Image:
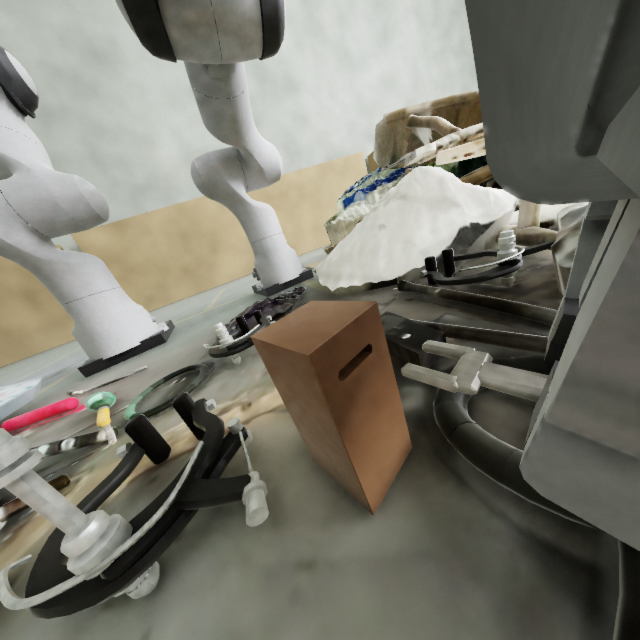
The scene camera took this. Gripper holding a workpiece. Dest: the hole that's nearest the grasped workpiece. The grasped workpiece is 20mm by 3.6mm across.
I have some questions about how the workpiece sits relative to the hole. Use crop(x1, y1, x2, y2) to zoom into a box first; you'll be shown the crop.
crop(270, 150, 620, 500)
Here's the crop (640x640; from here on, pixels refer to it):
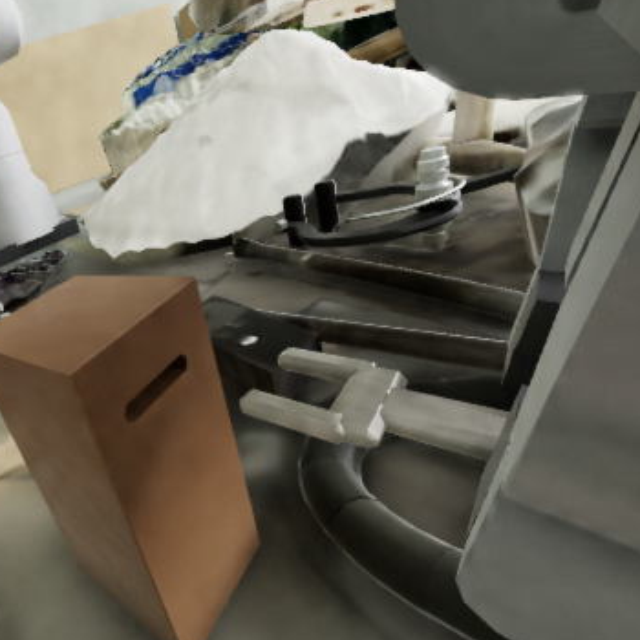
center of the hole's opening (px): (158, 386)
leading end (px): (263, 377)
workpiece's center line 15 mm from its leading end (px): (358, 400)
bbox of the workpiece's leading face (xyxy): [235, 347, 286, 411]
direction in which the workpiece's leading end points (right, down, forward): [-0.66, -0.12, 0.74]
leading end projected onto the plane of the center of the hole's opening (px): (182, 360)
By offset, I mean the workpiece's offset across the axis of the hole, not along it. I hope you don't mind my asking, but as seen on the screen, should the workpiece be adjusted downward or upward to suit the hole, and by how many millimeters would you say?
Downward, 6.5 mm
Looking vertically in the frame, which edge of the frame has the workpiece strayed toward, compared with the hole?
The top edge
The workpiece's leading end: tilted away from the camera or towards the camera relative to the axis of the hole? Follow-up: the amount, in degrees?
1.6 degrees towards
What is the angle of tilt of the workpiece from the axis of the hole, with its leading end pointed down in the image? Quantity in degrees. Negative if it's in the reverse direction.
-2.4
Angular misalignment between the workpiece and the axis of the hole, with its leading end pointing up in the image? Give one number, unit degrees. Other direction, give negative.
+2.4
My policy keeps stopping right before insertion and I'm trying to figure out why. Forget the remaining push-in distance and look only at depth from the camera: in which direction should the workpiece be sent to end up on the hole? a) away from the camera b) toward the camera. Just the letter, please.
b
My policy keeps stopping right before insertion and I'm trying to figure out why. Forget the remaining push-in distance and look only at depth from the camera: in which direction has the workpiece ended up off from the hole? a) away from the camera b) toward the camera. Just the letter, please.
a
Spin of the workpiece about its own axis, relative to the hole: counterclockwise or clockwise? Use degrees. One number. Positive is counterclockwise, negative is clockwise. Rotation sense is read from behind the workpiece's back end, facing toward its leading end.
-2.7
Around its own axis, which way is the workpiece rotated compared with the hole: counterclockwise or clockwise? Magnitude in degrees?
2.7 degrees clockwise
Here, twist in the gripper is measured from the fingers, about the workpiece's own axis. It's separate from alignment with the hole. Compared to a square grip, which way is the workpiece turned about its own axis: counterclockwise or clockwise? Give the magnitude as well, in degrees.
1.1 degrees clockwise
